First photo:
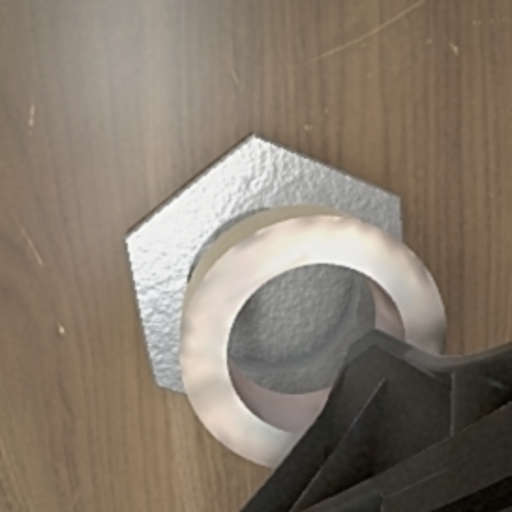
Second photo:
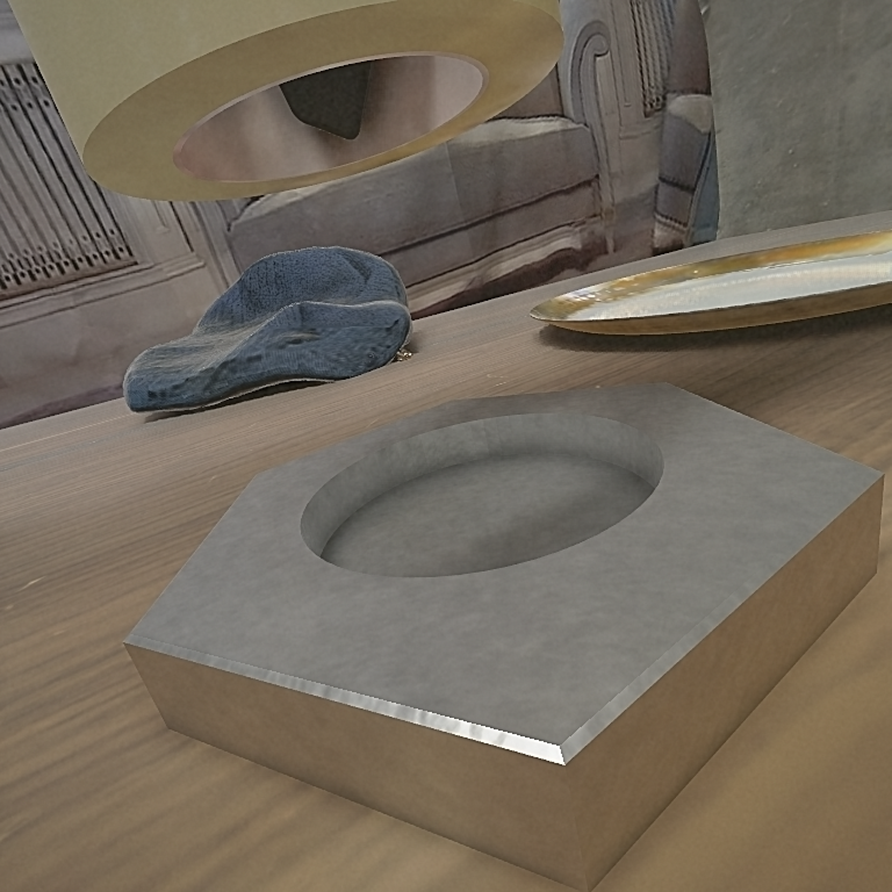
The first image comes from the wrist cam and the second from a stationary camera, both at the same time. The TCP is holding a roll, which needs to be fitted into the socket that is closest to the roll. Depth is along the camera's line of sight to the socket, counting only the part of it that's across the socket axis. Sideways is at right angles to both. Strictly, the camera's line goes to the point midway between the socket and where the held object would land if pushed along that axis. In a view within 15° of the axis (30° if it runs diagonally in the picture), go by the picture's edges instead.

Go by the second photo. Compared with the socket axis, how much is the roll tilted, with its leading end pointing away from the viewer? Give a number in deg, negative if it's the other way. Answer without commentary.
0
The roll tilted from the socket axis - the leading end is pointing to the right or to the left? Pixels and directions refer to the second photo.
right
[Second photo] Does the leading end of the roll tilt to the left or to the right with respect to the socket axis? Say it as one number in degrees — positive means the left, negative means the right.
-3
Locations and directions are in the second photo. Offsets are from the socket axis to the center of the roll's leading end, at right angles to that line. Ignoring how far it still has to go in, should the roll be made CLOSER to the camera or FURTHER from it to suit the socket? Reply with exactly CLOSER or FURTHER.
FURTHER
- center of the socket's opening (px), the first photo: (274, 293)
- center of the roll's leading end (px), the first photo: (300, 322)
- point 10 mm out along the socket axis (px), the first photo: (277, 301)
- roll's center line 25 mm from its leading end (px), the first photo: (317, 351)
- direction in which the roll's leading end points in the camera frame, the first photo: [-0.22, -0.22, 0.95]
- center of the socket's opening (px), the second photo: (474, 472)
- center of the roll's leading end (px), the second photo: (336, 130)
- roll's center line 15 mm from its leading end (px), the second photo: (301, 15)
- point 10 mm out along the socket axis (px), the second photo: (464, 425)
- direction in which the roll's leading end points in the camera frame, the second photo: [0.26, 0.91, 0.33]
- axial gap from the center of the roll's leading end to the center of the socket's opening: 62 mm
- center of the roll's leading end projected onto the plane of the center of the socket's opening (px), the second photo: (426, 490)
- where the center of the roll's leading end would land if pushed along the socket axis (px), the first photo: (275, 267)
